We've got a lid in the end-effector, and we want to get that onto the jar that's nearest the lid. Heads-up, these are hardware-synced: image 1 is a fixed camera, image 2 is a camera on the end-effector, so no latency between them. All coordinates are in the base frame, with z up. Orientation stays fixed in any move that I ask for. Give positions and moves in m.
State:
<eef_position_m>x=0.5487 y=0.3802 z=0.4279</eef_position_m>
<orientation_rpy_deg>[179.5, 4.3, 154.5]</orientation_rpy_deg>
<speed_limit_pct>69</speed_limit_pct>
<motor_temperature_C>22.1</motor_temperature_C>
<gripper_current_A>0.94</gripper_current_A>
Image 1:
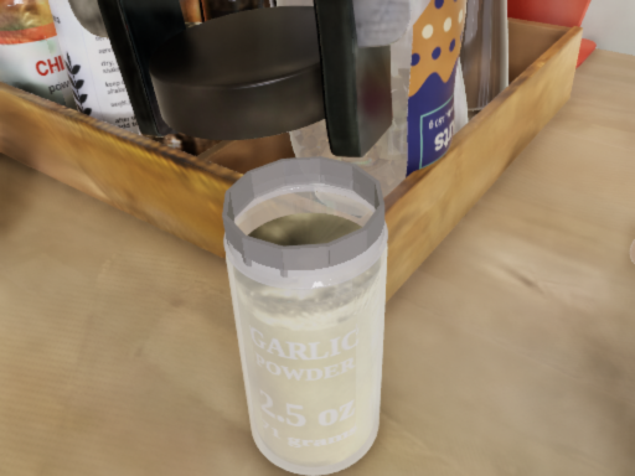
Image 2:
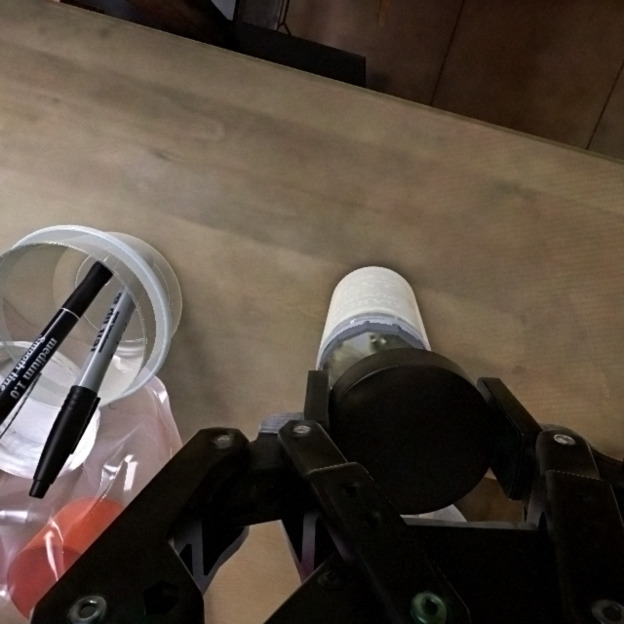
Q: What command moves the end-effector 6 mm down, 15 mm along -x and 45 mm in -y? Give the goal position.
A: x=0.5337 y=0.3352 z=0.4219

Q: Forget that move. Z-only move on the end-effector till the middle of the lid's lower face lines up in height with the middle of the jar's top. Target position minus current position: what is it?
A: x=0.0000 y=0.0000 z=-0.0322

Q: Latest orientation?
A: [179.5, 4.3, 154.5]
